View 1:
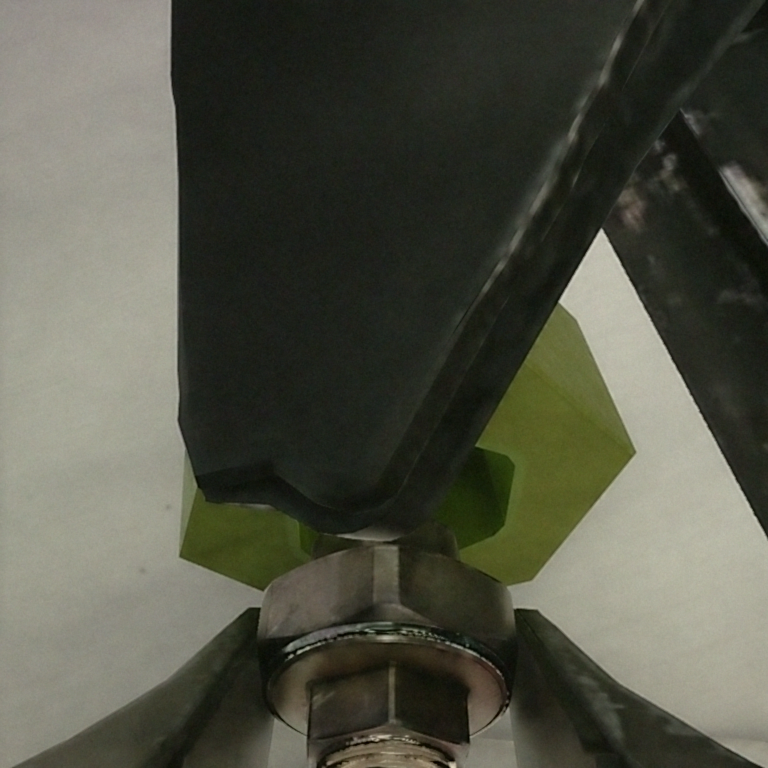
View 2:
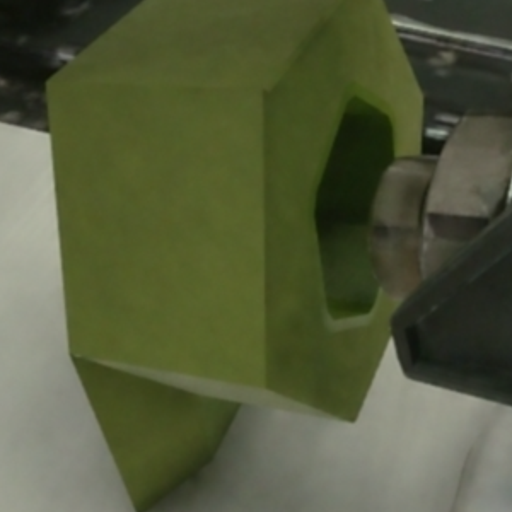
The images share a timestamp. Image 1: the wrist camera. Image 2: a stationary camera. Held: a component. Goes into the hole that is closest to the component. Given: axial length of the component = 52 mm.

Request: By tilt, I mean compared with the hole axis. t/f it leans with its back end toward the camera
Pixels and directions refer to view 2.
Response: true
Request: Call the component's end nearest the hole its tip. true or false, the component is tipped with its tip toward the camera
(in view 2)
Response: false
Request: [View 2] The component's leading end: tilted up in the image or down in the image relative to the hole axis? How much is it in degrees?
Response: Up, 0.4°
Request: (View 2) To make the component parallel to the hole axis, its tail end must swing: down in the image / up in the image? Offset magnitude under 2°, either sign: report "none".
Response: none
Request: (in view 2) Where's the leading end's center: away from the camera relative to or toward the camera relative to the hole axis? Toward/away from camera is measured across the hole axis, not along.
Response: Toward
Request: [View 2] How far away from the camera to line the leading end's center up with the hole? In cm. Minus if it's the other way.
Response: 0.40
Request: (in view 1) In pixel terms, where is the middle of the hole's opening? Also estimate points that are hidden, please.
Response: (404, 508)
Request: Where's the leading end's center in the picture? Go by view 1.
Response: (387, 550)
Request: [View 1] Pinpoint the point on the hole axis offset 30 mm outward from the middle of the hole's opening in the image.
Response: (430, 657)
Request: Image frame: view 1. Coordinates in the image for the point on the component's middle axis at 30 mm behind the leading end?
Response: (386, 710)
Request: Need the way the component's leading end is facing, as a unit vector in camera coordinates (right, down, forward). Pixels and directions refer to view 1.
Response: [0.01, -0.67, 0.74]
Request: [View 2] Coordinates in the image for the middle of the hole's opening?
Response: (362, 212)
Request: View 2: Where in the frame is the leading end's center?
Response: (398, 225)
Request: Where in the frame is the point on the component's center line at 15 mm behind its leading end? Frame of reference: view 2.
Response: (474, 232)
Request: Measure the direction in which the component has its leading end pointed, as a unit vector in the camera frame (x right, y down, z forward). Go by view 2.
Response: [-0.88, -0.14, 0.46]
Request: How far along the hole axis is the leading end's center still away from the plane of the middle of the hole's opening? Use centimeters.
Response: 0.89 cm
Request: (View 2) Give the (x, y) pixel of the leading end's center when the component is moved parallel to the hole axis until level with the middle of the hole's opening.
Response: (354, 221)
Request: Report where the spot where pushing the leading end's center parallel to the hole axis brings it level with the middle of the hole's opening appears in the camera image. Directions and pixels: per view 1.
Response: (381, 509)
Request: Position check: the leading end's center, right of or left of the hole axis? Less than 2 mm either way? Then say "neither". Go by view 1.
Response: Left
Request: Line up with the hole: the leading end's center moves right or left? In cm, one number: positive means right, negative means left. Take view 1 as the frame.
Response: 0.43
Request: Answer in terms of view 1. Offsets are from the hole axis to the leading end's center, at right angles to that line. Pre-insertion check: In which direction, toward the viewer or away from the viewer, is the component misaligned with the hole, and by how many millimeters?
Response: Toward the viewer, 0.8 mm
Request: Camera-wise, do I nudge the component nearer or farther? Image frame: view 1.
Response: farther
